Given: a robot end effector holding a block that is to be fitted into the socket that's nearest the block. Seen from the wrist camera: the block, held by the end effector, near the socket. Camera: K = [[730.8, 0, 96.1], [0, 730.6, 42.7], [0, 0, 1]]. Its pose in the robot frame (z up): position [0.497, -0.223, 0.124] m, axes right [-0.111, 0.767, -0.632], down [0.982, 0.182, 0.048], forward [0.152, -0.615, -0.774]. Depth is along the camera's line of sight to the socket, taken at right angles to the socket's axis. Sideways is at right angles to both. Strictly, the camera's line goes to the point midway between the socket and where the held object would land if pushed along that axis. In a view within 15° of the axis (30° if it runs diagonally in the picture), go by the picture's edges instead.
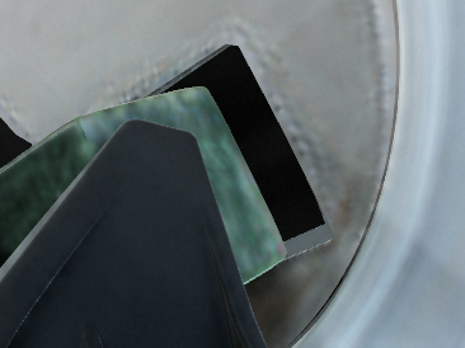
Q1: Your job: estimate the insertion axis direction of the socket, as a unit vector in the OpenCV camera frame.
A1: [0.63, -0.05, 0.77]
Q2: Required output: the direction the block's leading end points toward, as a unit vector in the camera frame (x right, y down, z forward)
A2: [0.71, -0.11, 0.70]
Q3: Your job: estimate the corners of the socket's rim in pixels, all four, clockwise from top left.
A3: (86, 133), (234, 37), (341, 238), (165, 308)
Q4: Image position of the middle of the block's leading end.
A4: (187, 196)
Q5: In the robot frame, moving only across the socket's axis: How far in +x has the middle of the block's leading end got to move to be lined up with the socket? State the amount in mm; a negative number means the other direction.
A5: -2.7
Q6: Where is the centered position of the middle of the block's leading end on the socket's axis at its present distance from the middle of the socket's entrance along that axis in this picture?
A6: (192, 181)
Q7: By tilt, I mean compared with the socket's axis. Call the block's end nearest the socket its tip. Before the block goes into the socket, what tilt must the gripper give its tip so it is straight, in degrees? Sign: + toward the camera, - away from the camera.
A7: -7.2°
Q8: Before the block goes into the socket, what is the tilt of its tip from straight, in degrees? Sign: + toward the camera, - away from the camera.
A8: +7.2°
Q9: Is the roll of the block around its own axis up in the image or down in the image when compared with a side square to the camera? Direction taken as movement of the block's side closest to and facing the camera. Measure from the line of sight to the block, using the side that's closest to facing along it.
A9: Up
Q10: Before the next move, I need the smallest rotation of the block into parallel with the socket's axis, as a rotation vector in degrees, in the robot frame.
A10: [-6, -5, 0]
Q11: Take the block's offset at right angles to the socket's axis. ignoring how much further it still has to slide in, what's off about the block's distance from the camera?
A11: it's too far
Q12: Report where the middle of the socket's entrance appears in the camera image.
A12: (198, 179)
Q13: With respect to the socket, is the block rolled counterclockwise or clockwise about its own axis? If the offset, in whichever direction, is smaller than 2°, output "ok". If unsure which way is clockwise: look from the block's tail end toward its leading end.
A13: ok
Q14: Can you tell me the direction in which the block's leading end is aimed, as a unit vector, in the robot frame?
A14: [-0.08, 0.10, -0.99]
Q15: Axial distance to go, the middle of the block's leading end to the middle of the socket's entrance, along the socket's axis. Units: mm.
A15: 2.1 mm
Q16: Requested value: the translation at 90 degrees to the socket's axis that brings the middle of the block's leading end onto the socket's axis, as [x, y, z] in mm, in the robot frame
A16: [-2.7, 0.6, 0.0]
